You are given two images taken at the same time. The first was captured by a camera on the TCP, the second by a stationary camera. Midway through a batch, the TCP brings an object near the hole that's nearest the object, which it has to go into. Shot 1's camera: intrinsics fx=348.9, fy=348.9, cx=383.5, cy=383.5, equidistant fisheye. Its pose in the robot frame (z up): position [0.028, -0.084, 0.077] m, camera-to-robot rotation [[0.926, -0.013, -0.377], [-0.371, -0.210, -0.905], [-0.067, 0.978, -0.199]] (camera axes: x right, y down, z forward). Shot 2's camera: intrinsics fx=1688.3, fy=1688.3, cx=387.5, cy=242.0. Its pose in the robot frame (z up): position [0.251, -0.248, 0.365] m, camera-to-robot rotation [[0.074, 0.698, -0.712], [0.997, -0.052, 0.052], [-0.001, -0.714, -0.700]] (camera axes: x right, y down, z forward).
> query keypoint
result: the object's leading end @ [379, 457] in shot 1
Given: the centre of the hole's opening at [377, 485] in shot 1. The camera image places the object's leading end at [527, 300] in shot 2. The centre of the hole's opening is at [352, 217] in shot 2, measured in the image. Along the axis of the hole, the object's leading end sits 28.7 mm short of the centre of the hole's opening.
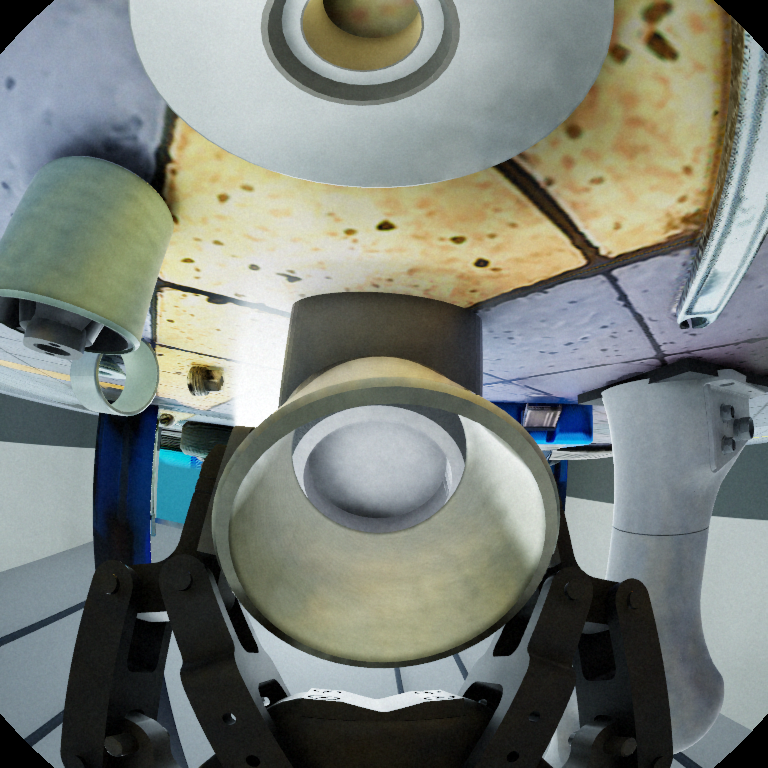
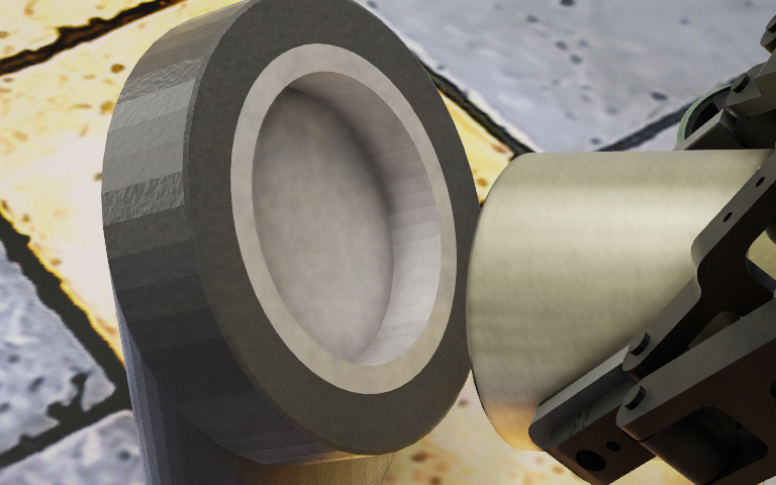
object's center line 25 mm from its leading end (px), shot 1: [382, 487]
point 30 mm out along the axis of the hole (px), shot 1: [376, 531]
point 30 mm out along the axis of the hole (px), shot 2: [456, 192]
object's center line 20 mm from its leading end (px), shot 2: [608, 303]
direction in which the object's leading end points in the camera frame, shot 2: [-0.88, -0.01, 0.48]
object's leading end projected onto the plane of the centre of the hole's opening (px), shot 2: [428, 319]
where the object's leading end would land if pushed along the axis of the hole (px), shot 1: [380, 419]
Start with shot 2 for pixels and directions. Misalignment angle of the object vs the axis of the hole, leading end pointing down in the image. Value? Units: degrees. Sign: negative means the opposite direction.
-12
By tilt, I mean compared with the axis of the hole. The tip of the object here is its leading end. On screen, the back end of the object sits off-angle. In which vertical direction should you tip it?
Up
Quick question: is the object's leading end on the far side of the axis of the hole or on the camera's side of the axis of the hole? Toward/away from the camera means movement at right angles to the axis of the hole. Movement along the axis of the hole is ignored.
far side
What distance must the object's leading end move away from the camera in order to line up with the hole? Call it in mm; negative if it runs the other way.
-21.5
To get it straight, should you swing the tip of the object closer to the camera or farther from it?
farther
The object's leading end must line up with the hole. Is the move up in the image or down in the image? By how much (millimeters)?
27.7 mm up
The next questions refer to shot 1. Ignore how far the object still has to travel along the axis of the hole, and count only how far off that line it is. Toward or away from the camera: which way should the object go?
Away from the camera
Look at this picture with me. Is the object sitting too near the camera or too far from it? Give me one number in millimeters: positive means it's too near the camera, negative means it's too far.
+35.0 mm
